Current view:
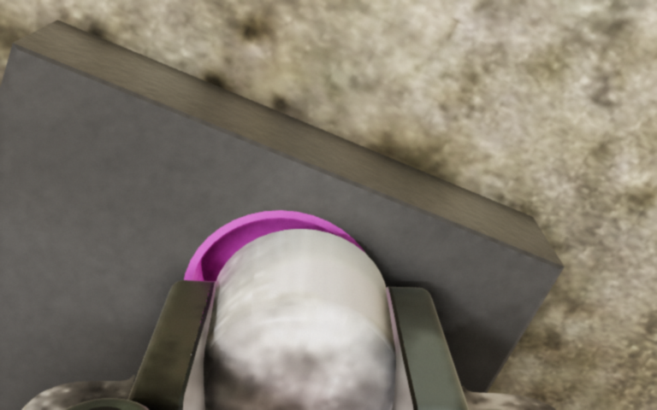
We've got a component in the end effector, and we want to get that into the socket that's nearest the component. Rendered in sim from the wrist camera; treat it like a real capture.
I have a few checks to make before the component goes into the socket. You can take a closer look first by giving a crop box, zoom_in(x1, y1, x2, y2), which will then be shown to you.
zoom_in(160, 60, 500, 400)
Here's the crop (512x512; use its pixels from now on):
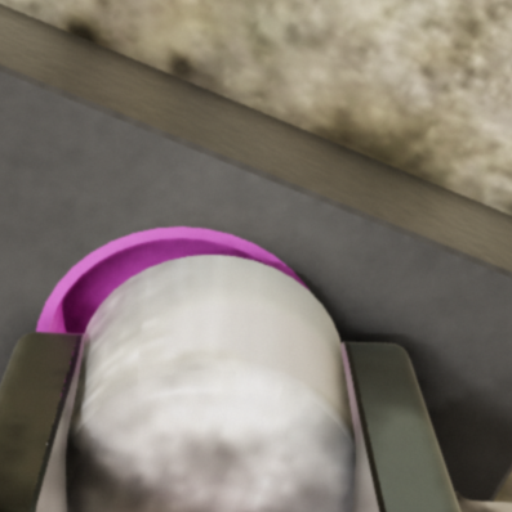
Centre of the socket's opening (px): [183, 364]
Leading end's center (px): [211, 372]
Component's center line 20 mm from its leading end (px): [210, 491]
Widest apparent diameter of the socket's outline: 275 px
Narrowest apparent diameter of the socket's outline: 239 px
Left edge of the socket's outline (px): [44, 354]
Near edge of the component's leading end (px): [221, 254]
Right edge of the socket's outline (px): [320, 373]
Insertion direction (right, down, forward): [-0.01, -0.38, 0.92]
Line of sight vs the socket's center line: 30 deg
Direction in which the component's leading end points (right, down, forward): [-0.03, -0.44, 0.90]
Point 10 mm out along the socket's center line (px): [178, 412]
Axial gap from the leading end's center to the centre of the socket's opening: 4.7 mm
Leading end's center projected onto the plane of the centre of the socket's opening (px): [212, 351]
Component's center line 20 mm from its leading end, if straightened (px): [205, 481]
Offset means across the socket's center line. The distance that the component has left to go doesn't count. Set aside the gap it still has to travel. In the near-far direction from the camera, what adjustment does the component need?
Move it farther from the camera.
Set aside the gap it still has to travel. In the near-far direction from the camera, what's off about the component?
It's too near the camera.
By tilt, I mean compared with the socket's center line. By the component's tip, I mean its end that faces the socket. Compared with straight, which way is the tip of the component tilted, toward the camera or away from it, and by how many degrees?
Toward the camera, 3°
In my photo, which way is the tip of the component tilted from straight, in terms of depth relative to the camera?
Toward the camera
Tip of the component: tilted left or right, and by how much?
Left by 2°
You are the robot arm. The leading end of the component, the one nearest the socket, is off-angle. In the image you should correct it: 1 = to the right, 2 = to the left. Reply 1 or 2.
1
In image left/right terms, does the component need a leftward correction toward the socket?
Yes
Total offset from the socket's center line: 3.7 mm
